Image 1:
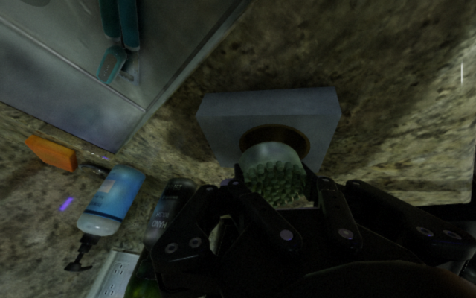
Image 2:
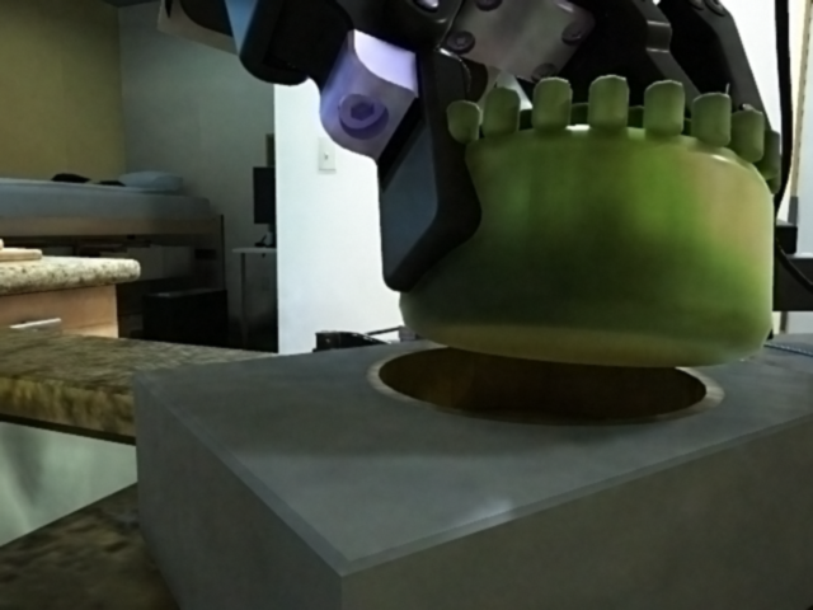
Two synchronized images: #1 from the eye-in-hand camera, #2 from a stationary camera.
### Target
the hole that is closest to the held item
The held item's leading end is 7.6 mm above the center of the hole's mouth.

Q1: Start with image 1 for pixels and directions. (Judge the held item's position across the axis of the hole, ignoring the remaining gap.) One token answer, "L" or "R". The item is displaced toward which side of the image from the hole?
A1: L
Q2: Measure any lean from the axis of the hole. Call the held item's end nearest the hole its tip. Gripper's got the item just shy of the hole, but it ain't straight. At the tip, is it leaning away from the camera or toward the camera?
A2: Away
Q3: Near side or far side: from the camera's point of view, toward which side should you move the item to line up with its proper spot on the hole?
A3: Near side
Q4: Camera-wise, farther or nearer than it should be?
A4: Farther
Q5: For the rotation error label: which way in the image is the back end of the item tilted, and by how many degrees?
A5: Right, 13°
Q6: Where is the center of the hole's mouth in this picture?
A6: (273, 148)
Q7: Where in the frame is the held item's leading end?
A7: (267, 162)
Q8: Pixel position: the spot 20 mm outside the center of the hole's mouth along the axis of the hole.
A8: (271, 165)
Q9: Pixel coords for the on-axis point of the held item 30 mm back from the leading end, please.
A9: (272, 186)
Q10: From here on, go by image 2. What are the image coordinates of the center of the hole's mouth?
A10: (534, 373)
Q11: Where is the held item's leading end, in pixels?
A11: (570, 350)
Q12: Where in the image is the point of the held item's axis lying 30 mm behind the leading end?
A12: (580, 185)
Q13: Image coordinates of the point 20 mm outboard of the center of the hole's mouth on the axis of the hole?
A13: (538, 272)
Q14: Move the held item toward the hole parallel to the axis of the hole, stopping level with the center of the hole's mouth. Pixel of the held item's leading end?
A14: (568, 392)
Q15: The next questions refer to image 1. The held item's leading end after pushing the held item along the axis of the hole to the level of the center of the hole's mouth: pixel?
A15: (267, 156)
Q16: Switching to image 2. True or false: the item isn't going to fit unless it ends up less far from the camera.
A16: False
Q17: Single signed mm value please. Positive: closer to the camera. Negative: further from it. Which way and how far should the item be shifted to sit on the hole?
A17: -13.8
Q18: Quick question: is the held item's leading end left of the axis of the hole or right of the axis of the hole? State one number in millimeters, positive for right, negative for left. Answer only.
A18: 6.2
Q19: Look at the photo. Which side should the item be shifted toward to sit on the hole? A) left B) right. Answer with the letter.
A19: A
